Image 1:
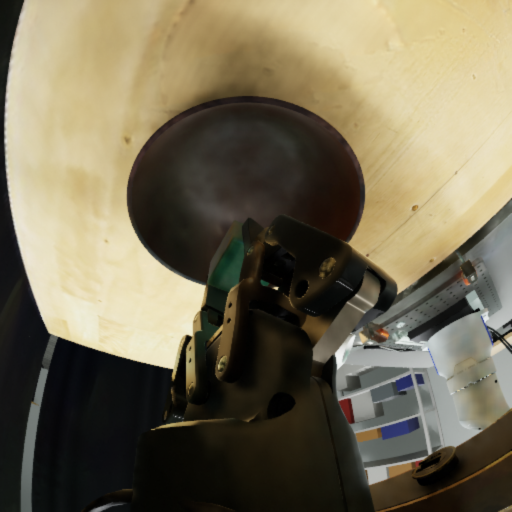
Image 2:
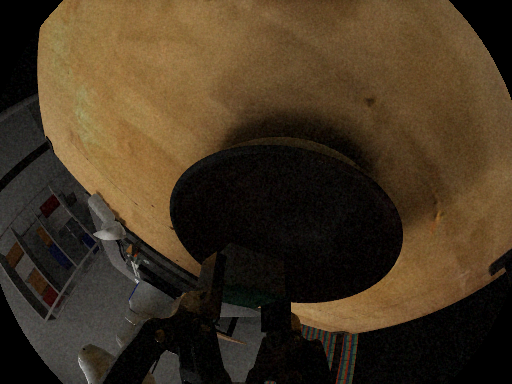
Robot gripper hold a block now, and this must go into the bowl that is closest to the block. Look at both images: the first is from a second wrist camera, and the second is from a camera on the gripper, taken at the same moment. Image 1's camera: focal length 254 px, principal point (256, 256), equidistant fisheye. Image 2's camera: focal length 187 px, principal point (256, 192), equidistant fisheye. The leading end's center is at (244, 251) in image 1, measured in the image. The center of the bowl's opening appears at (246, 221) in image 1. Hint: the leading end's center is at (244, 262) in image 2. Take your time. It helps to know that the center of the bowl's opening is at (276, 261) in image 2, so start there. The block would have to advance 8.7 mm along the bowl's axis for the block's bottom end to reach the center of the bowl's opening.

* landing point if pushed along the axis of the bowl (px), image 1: (244, 243)
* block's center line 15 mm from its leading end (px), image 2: (242, 283)
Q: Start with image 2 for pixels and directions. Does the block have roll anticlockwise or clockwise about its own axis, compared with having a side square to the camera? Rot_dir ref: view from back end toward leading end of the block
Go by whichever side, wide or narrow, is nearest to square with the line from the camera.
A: clockwise
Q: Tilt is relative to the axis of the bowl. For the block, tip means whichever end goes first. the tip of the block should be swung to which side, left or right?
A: right
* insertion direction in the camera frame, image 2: [0.27, -0.61, 0.75]
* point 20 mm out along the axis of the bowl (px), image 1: (247, 242)
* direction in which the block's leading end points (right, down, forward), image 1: [-0.07, -0.56, 0.83]
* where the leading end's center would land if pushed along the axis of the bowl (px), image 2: (248, 252)
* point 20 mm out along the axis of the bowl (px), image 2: (269, 286)
